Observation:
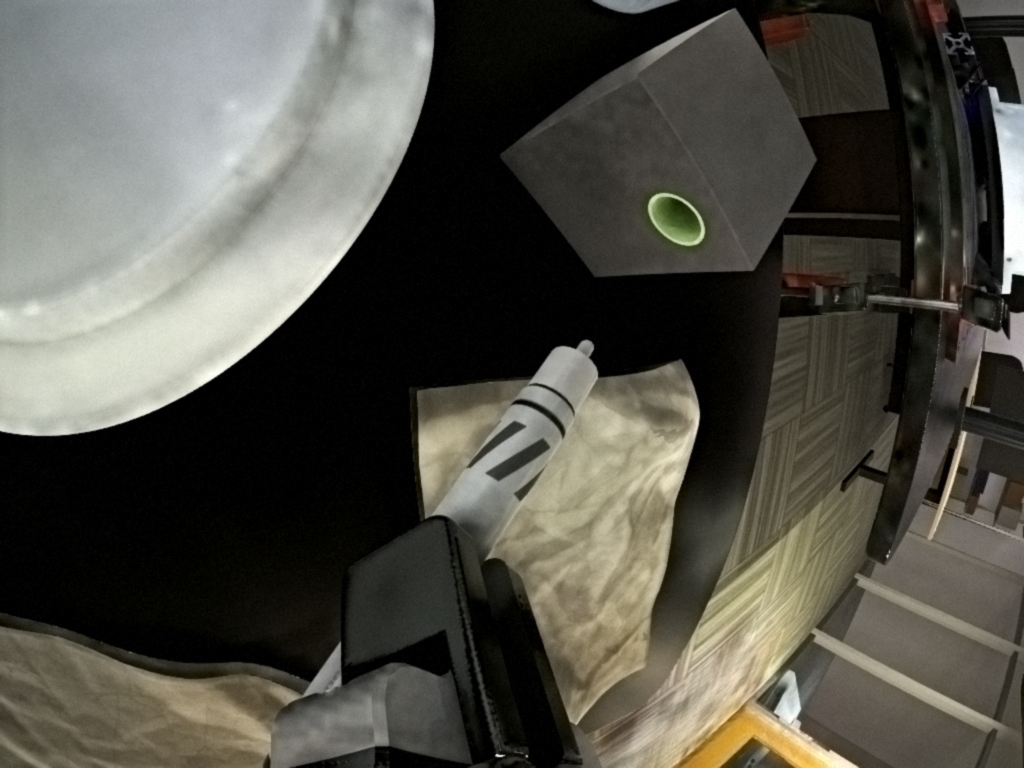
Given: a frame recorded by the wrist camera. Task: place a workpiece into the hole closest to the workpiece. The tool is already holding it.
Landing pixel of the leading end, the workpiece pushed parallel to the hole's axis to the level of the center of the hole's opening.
(664, 251)

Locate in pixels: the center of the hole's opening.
(675, 220)

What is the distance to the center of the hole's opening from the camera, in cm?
10.4 cm

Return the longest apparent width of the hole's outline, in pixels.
57 px

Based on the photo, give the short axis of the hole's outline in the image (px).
35 px

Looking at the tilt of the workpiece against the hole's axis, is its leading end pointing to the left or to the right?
left

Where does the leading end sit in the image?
(589, 342)

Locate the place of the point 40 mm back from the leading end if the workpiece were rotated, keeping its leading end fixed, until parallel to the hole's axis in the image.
(466, 488)

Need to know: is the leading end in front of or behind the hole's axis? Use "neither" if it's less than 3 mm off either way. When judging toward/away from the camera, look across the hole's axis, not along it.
behind

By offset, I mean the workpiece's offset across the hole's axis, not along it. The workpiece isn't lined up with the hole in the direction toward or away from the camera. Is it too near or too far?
Too far

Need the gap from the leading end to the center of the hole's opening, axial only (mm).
31 mm

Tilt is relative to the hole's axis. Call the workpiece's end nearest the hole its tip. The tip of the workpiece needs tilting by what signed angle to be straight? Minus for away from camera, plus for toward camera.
+16.0°

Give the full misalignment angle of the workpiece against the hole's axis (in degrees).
16.7 deg
